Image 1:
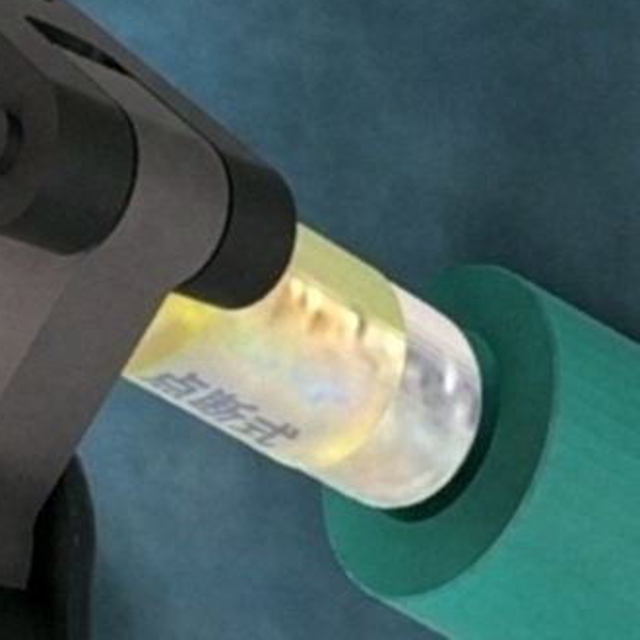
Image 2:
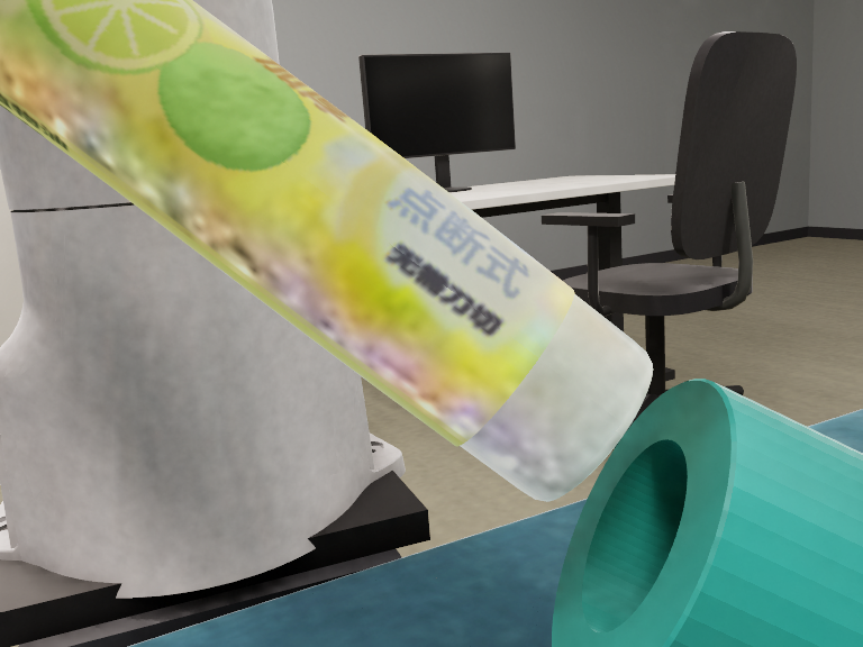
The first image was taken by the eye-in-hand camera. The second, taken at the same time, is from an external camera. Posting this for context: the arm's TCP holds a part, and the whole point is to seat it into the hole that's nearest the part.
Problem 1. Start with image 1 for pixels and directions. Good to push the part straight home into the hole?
No. Tilt the part's back end 12 deg farther from the camera, pivoting on its leading end. Shift the part 15 mm farther from the camera. Then push it straight in.

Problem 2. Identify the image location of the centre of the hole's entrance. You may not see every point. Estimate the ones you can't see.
(426, 420)

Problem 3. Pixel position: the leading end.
(403, 407)

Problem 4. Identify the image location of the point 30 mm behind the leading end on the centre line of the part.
(277, 336)

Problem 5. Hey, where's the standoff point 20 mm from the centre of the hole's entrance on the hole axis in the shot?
(337, 370)

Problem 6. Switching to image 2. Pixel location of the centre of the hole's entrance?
(630, 532)

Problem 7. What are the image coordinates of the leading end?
(595, 429)

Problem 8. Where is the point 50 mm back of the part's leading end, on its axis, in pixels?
(387, 272)

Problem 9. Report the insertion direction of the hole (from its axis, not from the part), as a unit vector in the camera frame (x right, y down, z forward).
[0.90, 0.43, 0.04]

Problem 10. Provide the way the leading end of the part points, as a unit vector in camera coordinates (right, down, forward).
[0.80, 0.60, 0.03]

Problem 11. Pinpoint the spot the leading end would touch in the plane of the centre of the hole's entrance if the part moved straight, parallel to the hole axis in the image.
(662, 461)

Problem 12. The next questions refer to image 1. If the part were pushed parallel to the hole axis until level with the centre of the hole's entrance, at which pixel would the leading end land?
(472, 446)

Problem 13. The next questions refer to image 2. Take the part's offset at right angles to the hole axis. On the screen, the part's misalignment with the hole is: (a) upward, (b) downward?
(a) upward

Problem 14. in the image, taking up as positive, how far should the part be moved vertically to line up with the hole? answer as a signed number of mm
-15 mm
